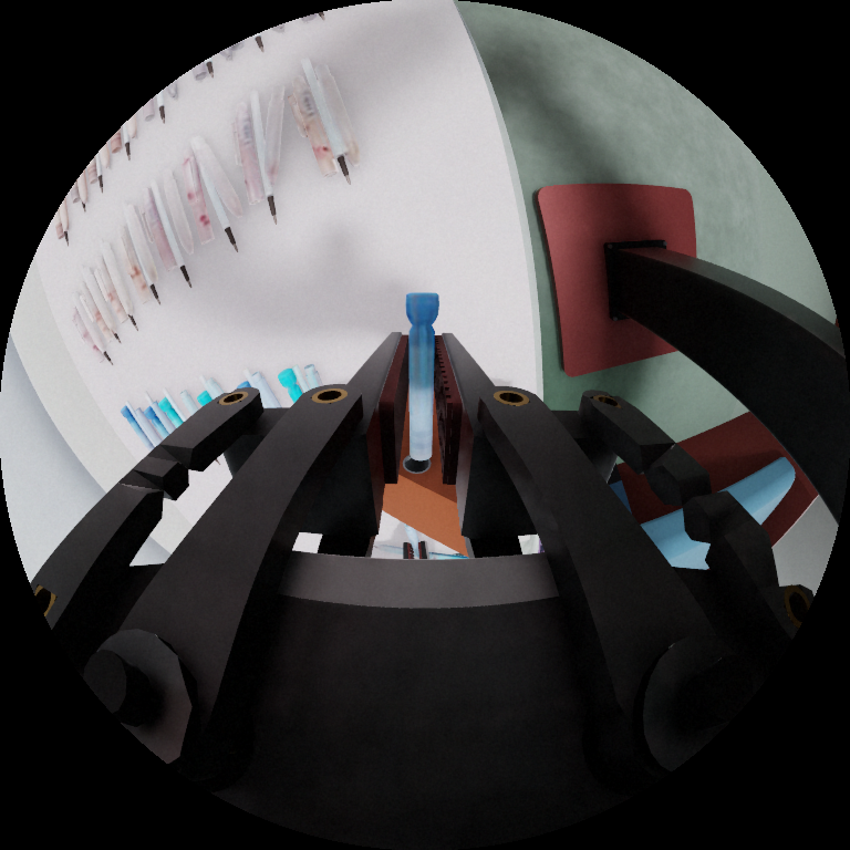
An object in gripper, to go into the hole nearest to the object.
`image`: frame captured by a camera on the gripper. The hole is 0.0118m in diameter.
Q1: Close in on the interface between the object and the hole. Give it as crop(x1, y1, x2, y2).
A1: crop(350, 350, 470, 470)
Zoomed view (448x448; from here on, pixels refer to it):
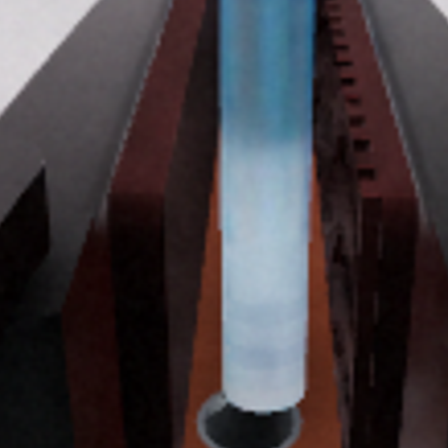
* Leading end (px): [264, 390]
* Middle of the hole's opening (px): [249, 421]
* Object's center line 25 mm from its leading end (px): [265, 213]
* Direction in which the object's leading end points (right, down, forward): [-0.01, 0.90, 0.44]
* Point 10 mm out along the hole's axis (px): [249, 364]
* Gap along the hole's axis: 2.2 mm
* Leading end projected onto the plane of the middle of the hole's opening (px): [263, 402]
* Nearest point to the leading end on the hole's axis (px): [249, 409]
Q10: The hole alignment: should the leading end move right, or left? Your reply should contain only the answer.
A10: Left
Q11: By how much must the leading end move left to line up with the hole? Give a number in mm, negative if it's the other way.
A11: 1.9
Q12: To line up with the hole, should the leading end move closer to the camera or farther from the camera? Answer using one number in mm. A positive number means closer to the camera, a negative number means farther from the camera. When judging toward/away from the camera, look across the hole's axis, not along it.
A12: 3.6
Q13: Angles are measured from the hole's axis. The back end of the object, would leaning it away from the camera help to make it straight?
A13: No
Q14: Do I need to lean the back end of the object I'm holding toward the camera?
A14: Yes.
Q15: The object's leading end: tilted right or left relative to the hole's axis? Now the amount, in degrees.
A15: 0 deg
